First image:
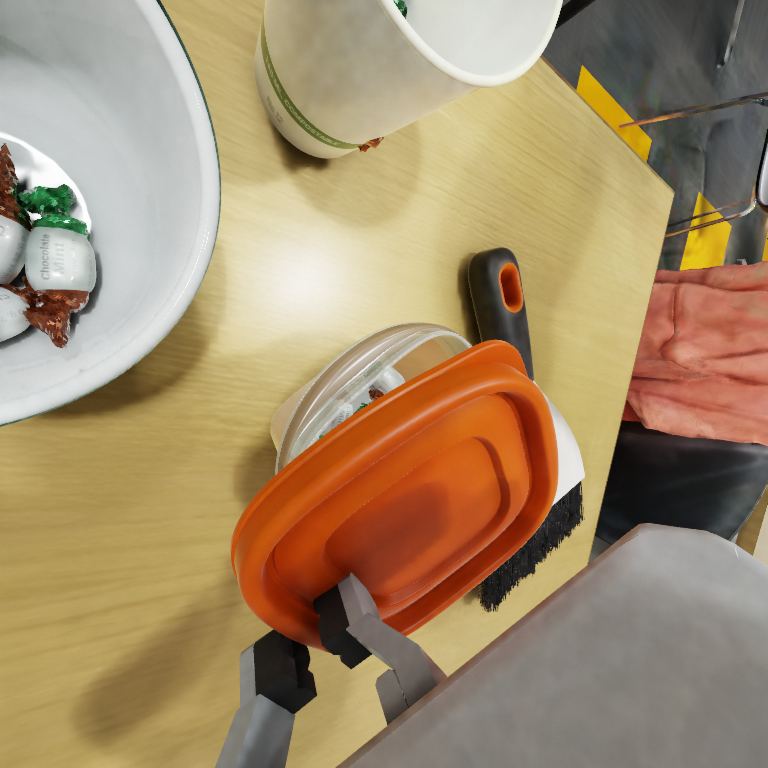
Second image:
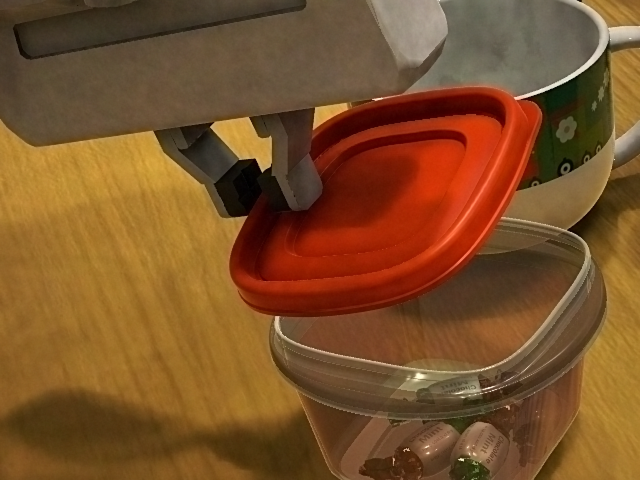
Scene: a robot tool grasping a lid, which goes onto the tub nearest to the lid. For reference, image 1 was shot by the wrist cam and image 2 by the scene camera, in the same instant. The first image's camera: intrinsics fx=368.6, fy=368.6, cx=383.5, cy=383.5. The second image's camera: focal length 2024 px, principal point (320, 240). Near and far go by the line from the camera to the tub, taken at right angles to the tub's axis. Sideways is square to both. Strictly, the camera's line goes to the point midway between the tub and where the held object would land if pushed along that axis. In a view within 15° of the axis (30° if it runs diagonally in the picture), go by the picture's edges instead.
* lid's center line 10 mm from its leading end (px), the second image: (379, 185)
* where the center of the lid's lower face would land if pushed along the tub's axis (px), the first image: (383, 481)
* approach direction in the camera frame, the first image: [-0.54, -0.16, 0.83]

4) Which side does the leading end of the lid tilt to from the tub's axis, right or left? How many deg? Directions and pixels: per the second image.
right, 19°

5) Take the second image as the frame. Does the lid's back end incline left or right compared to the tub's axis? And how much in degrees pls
left, 19°

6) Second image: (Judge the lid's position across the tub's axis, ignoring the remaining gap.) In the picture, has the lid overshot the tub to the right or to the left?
It has overshot to the left.

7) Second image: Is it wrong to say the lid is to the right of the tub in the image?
Yes

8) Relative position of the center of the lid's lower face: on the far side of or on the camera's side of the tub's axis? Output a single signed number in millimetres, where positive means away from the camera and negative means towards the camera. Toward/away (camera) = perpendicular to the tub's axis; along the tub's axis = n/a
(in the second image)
+21
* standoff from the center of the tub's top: 25 mm
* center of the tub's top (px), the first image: (427, 466)

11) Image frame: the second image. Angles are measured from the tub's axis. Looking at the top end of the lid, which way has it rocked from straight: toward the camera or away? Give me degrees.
Toward the camera, 4°

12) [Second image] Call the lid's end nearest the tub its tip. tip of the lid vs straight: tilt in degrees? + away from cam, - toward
+4°
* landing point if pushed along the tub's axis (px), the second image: (400, 260)
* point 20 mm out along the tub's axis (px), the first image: (459, 484)
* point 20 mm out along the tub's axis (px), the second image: (425, 240)
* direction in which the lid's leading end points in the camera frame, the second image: [0.47, 0.72, 0.51]
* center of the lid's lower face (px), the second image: (391, 204)
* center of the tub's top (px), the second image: (432, 285)
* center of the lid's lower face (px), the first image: (419, 507)
